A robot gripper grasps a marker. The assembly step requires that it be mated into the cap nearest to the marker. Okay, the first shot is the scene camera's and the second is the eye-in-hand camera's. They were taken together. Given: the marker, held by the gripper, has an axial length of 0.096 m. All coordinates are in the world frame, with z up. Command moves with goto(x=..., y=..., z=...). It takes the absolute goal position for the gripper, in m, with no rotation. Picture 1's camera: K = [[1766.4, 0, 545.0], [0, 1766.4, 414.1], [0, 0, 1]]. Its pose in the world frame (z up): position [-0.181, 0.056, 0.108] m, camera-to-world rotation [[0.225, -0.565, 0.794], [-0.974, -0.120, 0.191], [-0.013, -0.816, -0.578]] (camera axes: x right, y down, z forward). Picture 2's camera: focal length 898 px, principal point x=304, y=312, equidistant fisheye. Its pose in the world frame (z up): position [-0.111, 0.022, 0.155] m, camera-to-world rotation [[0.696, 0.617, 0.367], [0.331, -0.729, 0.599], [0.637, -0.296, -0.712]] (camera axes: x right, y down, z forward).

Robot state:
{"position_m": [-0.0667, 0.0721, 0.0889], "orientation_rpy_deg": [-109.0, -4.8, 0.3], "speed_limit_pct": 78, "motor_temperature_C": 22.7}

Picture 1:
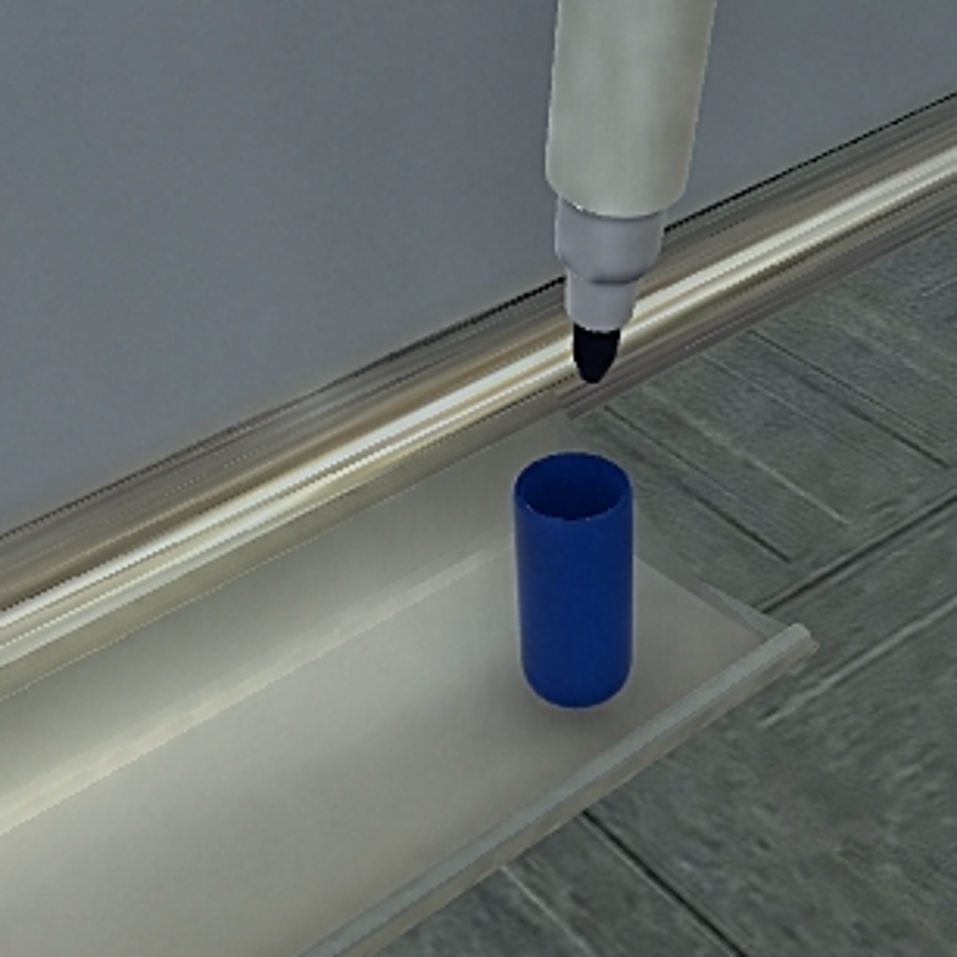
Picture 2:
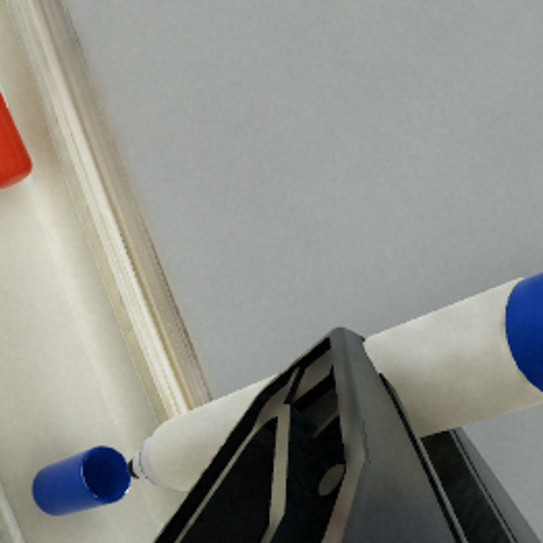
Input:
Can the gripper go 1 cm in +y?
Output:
goto(x=-0.0667, y=0.0821, z=0.0889)
